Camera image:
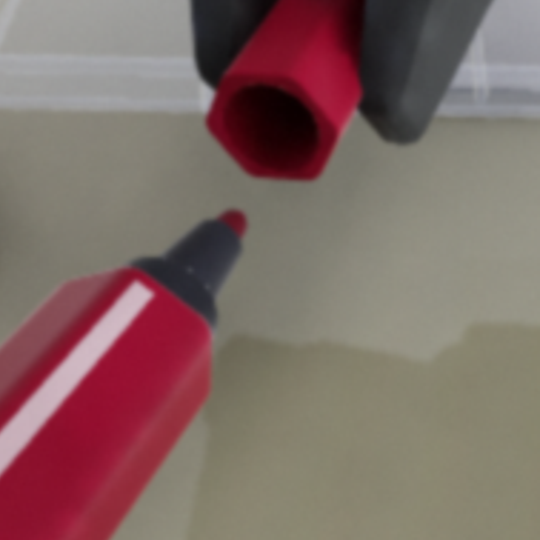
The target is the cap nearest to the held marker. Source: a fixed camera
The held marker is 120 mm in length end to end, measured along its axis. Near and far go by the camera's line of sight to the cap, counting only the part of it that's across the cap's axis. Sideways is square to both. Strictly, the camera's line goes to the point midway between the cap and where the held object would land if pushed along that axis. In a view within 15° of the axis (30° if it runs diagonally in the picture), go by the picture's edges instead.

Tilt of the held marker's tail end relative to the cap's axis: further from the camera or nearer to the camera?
Nearer

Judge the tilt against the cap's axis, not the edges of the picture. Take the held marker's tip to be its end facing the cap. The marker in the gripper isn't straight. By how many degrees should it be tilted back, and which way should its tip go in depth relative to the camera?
8.9°, tip toward the camera

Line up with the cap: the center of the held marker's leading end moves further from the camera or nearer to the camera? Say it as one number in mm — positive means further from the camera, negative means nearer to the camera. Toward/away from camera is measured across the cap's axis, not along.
3.3

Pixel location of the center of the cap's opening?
[270, 129]

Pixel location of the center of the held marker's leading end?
[241, 213]

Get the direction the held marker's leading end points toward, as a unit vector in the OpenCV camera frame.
[0.20, -0.51, 0.84]

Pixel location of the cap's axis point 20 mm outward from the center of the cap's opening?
[172, 283]

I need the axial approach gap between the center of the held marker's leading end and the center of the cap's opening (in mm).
13.7 mm

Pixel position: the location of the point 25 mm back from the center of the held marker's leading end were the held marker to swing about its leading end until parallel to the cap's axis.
[86, 465]
